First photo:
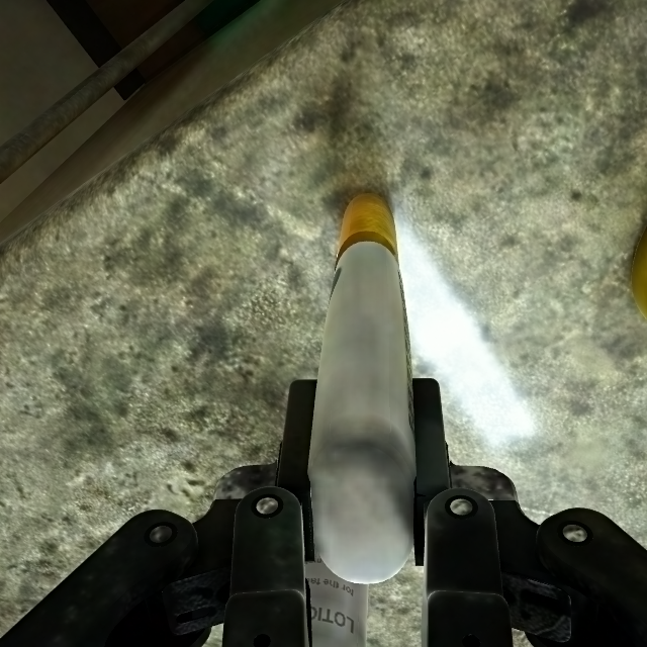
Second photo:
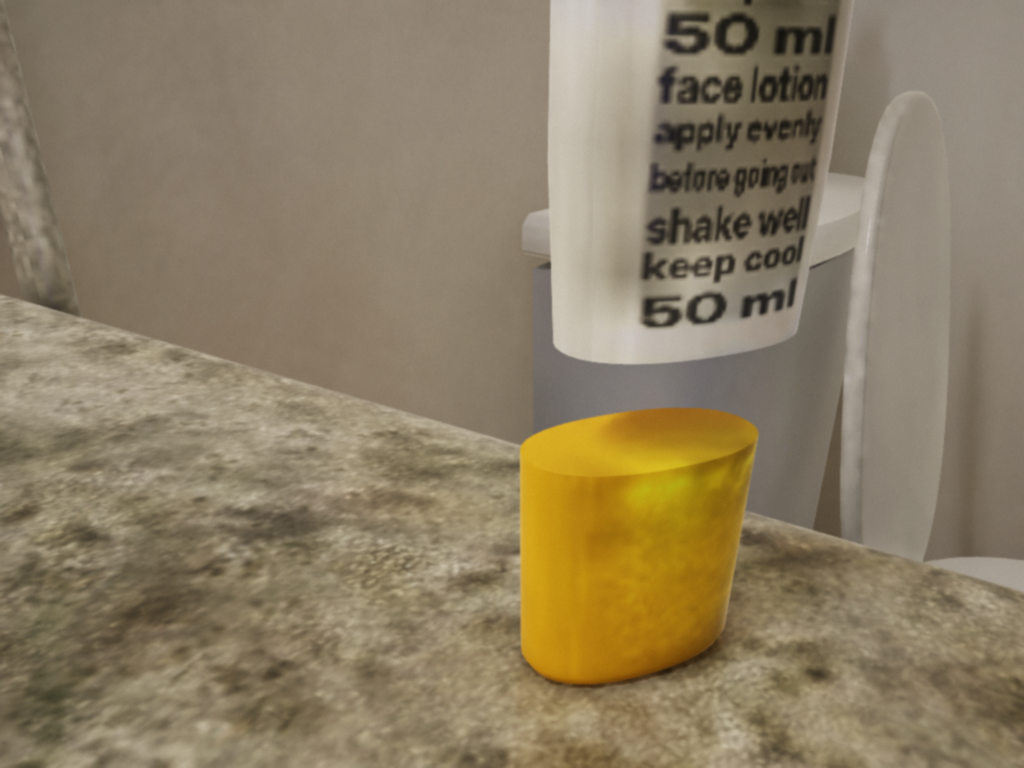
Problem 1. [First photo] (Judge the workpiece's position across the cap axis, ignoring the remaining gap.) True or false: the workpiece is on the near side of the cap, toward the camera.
True
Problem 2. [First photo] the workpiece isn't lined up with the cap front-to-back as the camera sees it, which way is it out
forward, toward the camera
